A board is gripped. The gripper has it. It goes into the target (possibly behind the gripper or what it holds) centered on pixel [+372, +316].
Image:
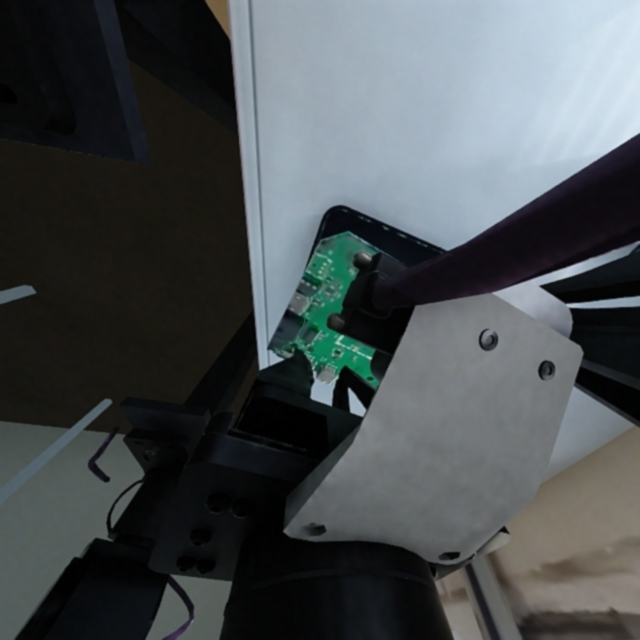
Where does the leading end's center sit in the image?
[359, 333]

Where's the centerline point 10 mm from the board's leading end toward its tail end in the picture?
[360, 343]

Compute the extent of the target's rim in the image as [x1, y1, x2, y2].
[279, 202, 494, 386]

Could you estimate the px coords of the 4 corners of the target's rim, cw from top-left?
[330, 202], [494, 274], [398, 386], [279, 348]

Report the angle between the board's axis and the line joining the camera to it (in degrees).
41°

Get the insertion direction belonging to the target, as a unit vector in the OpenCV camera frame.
[0.06, -0.51, 0.86]

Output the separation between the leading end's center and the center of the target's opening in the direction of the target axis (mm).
10.6 mm

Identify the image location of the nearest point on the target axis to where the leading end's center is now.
[375, 324]

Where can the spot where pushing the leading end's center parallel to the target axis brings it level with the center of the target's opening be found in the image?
[358, 325]

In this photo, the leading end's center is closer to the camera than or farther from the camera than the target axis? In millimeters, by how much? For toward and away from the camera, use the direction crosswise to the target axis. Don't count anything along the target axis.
Farther, 4.2 mm

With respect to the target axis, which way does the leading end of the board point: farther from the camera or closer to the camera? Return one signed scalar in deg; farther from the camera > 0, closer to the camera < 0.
-5

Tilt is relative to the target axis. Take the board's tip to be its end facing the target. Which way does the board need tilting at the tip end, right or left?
Left

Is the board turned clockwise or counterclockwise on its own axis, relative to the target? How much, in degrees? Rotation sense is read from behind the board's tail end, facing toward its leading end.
Clockwise, 7°

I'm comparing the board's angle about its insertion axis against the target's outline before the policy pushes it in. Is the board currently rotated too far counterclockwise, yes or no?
No.
